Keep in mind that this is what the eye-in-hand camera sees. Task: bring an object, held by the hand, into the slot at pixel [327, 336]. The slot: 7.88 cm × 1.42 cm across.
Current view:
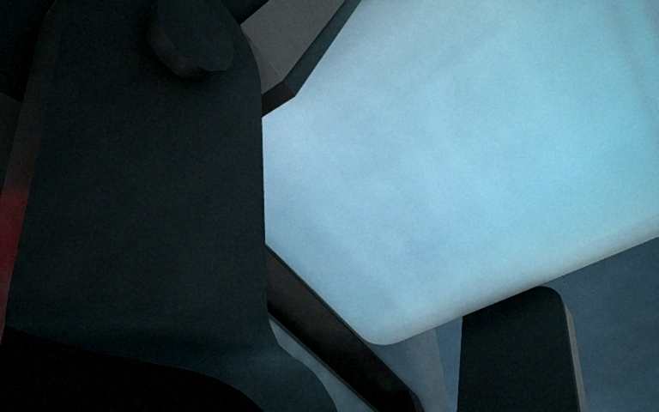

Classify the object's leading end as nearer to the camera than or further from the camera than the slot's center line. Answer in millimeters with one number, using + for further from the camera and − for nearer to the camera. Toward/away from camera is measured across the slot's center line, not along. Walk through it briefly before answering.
Leading end at (288, 261), slot at (327, 336)
Gap along the axis ≈ 0.3 mm
Pushed straight in, it lands at (287, 262)
Its miss has a component of 4.7 px nearer to the camera
Scale that way ≈ 2.24 px/mm
Offset = 4.7 / 2.24 = 2.1 mm
Answer: -2.1

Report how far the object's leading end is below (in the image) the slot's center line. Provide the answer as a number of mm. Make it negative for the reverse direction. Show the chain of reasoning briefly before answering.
Leading end at (288, 261), slot at (327, 336)
Gap along the axis ≈ 0.3 mm
Pushed straight in, it lands at (287, 262)
Its miss has a component of 84.1 px toward the top of the picture
Scale that way ≈ 4.48 px/mm
Offset = 84.1 / 4.48 = 18.8 mm
Answer: -18.8

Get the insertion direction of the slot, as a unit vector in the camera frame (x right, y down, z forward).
[-0.80, 0.47, 0.37]
